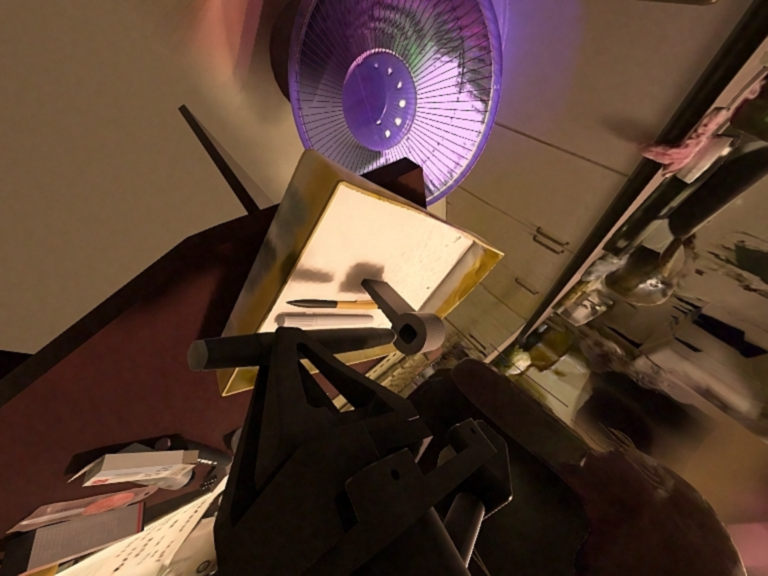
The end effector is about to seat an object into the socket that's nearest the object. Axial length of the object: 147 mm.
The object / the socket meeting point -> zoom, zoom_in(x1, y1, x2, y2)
zoom_in(340, 260, 440, 360)
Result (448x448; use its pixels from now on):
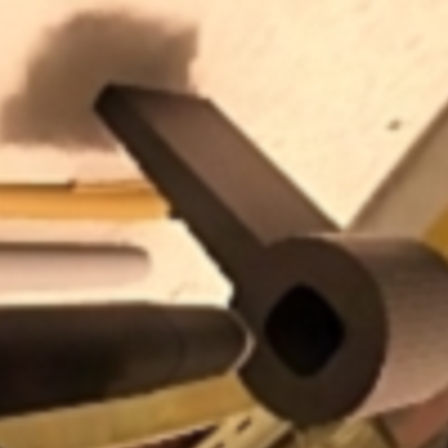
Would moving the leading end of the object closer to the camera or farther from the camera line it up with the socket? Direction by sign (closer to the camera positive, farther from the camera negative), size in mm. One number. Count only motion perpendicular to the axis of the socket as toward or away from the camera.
+6.1
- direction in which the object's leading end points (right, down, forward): [0.59, 0.09, 0.80]
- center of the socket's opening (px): (303, 330)
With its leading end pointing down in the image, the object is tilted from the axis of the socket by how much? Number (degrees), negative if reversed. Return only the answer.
+1
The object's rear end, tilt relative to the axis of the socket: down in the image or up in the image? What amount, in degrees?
up, 1°
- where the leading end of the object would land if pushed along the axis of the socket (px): (278, 333)
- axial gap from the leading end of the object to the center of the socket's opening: 18.2 mm
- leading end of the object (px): (228, 339)
